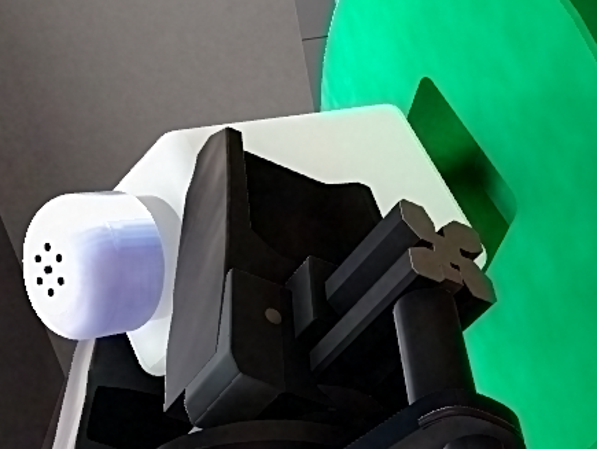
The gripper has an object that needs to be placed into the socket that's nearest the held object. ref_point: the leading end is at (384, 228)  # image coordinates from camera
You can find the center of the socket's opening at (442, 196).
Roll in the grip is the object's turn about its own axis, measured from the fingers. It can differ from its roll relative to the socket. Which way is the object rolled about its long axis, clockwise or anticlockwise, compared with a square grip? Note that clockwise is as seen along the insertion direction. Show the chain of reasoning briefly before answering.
Across its leading end, its midline runs from (342, 153) to (429, 307)
Square in the fingers, that would run from (336, 160) to (436, 301)
So it's rolled about 7° clockwise
Final answer: clockwise

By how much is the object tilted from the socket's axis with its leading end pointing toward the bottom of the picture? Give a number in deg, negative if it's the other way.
4

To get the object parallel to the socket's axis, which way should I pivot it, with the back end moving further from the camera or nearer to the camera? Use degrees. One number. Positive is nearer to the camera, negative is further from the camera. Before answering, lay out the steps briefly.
If it were straight, the object would be seen about 63° from end-on
It's seen about 39° from end-on
Its back end leans 63 - 39 = 24° nearer to the camera, so its leading end points further from the camera
Final answer: -24

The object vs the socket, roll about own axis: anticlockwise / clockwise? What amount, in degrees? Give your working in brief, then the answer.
Across its leading end, its midline runs from (342, 153) to (429, 307)
Matched to the socket, that would run from (332, 165) to (440, 297)
So it's rolled about 11° clockwise
Final answer: clockwise, 11 deg

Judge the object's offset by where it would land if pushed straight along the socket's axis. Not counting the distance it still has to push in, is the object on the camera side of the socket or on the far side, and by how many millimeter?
On the camera side, 4.8 mm.

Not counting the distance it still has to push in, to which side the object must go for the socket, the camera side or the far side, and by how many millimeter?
To the far side, 4.8 mm.
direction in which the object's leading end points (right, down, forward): [0.75, -0.04, 0.66]
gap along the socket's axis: 16.8 mm
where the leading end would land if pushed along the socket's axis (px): (459, 211)
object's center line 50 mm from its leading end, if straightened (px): (134, 284)
